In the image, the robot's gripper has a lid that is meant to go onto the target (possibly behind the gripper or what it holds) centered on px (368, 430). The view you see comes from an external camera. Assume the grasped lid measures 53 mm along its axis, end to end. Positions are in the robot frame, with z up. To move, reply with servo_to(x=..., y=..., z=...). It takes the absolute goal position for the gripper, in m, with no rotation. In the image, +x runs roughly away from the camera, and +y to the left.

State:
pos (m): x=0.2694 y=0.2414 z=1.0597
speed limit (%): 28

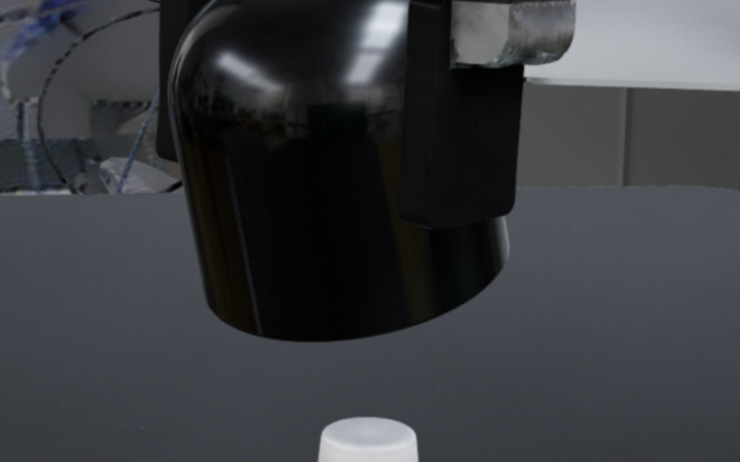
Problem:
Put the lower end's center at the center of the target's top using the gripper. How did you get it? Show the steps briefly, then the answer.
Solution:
Now at x=0.2694 y=0.2414 z=1.0597
Move by x=-0.0032 y=-0.0028 z=-0.0284
x: 0.2694 - 0.0032 = 0.2662
y: 0.2414 - 0.0028 = 0.2386
z: 1.0597 - 0.0284 = 1.0313
Answer: servo_to(x=0.2662, y=0.2386, z=1.0313)
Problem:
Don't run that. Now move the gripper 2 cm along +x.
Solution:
servo_to(x=0.2894, y=0.2414, z=1.0597)
